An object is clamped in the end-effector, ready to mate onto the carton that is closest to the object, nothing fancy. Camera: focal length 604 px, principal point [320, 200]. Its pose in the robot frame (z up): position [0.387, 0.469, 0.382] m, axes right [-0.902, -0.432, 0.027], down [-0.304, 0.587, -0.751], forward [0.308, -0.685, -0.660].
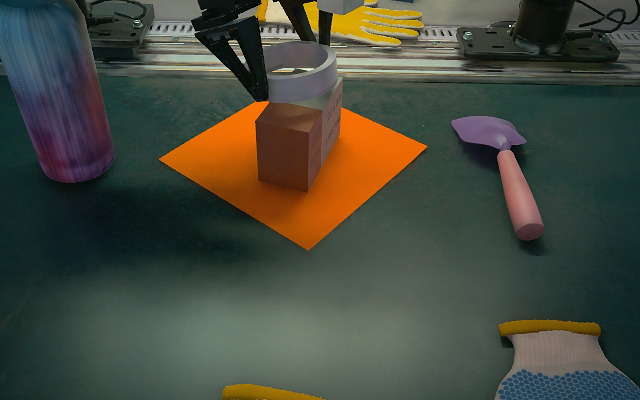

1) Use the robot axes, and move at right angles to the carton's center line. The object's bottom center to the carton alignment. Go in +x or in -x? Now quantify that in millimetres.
13 mm -x
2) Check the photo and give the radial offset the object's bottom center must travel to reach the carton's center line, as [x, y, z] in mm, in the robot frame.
[-13.4, 8.8, 0.0]
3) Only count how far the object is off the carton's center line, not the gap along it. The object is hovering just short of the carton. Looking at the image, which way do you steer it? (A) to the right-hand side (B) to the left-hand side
A
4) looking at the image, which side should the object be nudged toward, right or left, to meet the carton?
right
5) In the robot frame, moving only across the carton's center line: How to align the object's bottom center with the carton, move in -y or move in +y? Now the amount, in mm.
9 mm +y
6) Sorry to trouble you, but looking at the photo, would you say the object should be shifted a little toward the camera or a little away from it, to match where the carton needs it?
toward
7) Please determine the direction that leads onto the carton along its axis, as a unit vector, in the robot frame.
[0.00, 0.00, -1.00]
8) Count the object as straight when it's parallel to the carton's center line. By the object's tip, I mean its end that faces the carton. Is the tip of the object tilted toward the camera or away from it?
toward
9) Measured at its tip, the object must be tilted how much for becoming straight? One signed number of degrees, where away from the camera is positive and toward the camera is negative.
+5°
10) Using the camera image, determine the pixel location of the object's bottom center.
[293, 82]
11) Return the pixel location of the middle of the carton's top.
[301, 97]
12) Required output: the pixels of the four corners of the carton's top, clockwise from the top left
[294, 67], [343, 77], [309, 132], [254, 120]
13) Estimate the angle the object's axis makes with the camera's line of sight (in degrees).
65
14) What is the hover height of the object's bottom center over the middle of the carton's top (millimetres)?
9
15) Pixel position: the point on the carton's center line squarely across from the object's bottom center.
[301, 89]
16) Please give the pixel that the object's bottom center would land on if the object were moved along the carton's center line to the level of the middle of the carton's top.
[293, 90]
